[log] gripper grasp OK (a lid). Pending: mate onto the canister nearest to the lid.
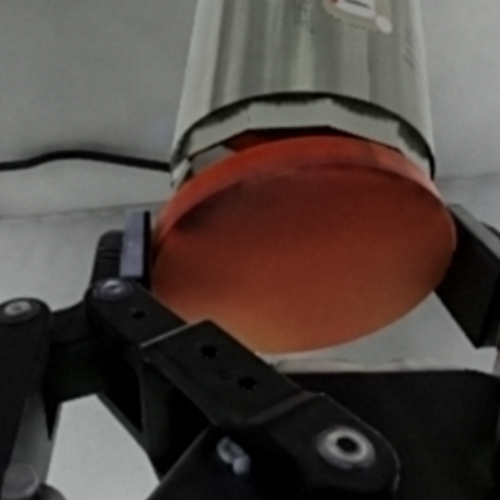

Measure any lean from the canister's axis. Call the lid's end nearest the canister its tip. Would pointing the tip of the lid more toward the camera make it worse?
No
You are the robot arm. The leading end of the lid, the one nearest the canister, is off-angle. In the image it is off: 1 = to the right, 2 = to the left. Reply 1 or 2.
2
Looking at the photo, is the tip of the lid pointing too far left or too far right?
It's pointing too far left.
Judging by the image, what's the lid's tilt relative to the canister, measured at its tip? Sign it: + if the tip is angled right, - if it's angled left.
-11.5°
